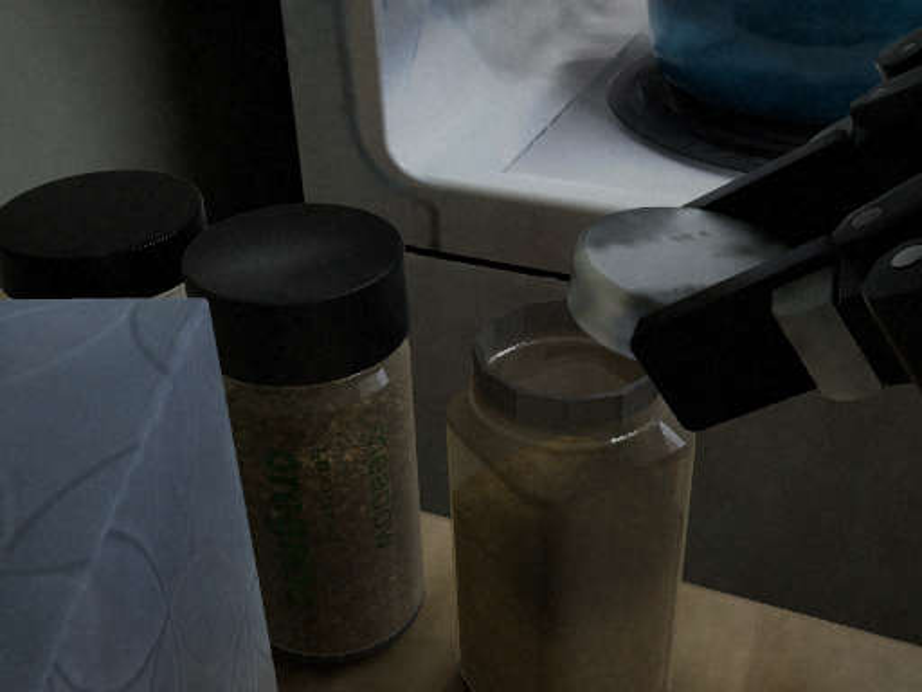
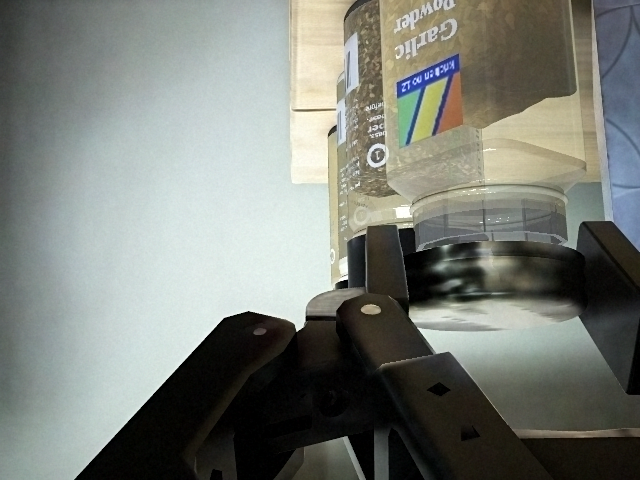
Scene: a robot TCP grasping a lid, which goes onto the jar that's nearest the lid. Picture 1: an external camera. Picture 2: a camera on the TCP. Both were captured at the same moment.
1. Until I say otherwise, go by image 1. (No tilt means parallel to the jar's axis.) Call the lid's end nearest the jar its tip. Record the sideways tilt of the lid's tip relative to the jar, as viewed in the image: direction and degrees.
Left, 5°

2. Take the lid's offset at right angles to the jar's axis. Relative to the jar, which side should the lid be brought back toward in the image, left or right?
Left

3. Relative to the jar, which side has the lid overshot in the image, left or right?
Right
